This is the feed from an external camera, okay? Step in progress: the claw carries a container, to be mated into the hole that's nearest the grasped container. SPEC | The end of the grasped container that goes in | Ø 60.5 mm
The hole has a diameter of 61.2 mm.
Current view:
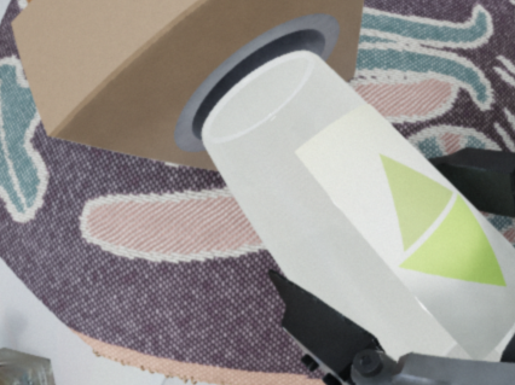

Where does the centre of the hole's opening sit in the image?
(261, 88)
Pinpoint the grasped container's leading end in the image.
(255, 98)
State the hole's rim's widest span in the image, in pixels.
164 px
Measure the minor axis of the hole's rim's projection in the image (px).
57 px
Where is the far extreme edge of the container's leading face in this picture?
(267, 112)
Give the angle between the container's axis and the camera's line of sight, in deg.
71.0°
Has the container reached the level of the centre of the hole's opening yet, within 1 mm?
Yes
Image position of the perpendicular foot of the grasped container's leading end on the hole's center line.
(261, 87)
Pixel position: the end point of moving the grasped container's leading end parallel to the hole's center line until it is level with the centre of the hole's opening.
(256, 99)
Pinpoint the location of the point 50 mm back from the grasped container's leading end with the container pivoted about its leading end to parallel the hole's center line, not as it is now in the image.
(337, 200)
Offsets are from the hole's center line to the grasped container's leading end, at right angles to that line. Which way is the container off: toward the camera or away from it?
Away from the camera, 5.5 mm.
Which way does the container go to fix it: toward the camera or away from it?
Toward the camera, 5.5 mm.
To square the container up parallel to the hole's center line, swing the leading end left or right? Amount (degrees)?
Right, 1.1°
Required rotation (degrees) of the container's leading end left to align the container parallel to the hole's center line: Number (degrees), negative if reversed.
-1.1
